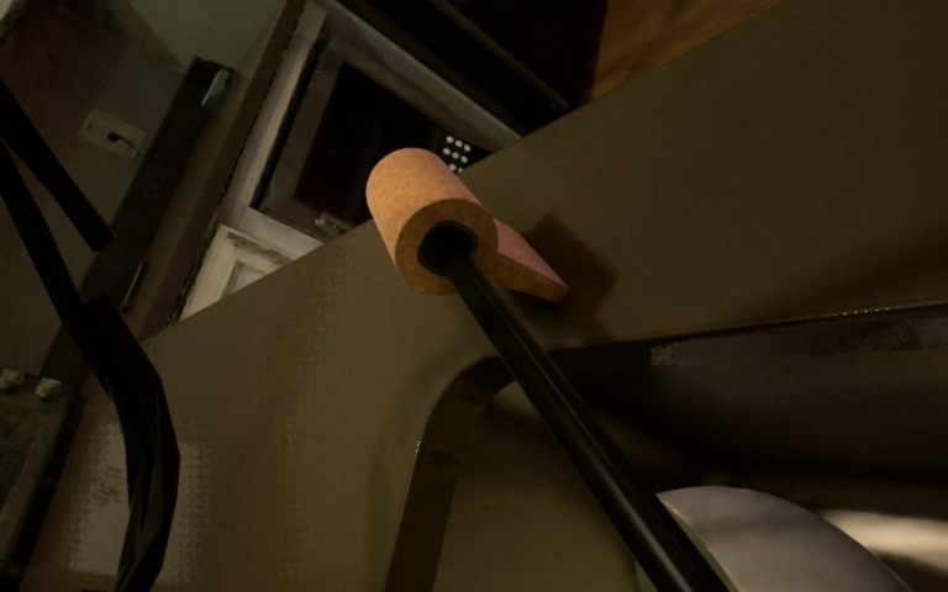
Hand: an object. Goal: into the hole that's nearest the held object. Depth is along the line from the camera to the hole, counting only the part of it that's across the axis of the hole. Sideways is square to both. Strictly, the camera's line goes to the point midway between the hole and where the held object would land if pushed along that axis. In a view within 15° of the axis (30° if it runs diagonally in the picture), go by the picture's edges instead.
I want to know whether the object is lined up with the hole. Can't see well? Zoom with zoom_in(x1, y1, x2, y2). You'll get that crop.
zoom_in(390, 200, 520, 330)
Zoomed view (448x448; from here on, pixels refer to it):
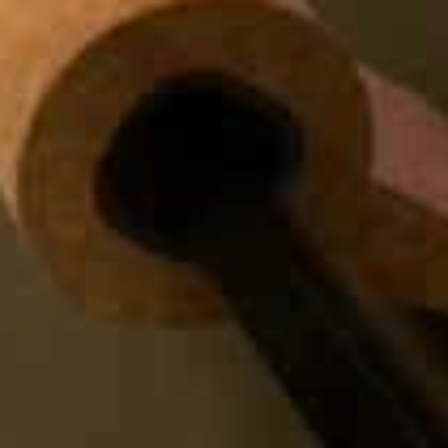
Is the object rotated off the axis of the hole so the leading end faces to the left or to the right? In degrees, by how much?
Left, 2°
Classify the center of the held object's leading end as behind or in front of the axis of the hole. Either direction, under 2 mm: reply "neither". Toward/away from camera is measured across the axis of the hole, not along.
Behind
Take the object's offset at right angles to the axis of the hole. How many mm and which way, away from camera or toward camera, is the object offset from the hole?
3.6 mm away from the camera.
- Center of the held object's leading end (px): (234, 224)
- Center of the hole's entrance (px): (200, 169)
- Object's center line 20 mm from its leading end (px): (334, 361)
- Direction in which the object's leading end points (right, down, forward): [-0.36, -0.51, 0.78]
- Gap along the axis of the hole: 3.4 mm
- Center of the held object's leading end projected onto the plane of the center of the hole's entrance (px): (221, 204)
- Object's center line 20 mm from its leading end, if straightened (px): (322, 358)
